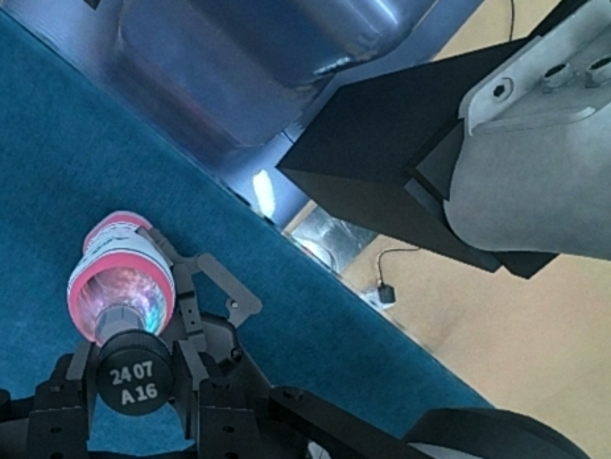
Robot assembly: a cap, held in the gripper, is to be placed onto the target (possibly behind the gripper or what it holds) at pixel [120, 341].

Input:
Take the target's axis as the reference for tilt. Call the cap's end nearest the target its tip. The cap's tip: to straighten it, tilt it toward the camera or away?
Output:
Toward, by 7°.
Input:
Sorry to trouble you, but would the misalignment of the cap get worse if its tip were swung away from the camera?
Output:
Yes
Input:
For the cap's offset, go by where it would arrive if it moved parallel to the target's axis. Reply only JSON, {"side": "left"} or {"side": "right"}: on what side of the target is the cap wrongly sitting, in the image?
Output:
{"side": "right"}
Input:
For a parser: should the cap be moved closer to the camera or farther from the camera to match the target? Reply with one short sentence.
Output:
It should be moved farther from the camera.
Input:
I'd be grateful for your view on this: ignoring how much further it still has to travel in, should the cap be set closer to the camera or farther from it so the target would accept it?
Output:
farther
